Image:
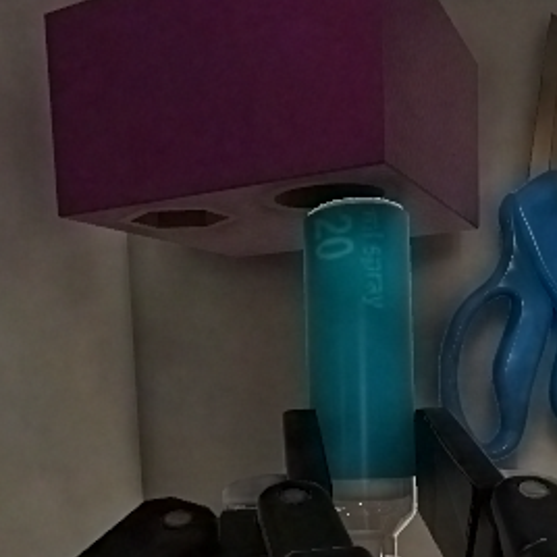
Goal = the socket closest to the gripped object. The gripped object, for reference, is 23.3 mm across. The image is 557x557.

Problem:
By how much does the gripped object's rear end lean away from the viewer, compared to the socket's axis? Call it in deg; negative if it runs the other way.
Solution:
-7
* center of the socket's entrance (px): (329, 197)
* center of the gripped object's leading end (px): (354, 211)
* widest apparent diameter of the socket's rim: 112 px
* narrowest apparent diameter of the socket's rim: 24 px
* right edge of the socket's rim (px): (385, 193)
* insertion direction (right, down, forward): [-0.04, -0.99, -0.11]
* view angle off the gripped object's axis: 72 deg
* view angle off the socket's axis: 78 deg
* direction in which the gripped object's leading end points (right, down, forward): [-0.03, -1.00, 0.01]
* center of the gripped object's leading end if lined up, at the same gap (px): (329, 214)
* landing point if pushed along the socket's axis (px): (354, 193)
